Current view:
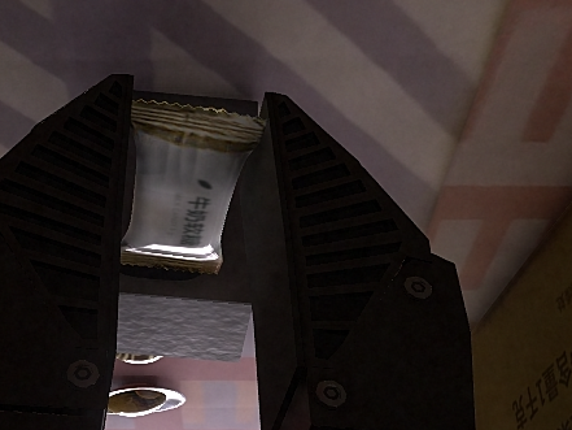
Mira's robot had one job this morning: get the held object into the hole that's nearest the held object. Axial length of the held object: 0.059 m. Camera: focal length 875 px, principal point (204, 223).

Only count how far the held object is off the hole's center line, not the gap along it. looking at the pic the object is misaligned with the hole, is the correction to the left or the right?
to the left
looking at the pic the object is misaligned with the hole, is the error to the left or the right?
to the right
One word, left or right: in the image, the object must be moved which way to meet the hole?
left
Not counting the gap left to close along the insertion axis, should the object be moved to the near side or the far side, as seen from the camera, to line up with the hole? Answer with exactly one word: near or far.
far
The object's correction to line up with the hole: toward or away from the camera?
Away
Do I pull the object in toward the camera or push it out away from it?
Push it out away from the camera, 2.5 mm.
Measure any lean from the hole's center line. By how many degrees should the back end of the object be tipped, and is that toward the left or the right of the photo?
3.9°, toward the left.
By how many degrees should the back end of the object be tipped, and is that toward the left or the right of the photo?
3.9°, toward the left.
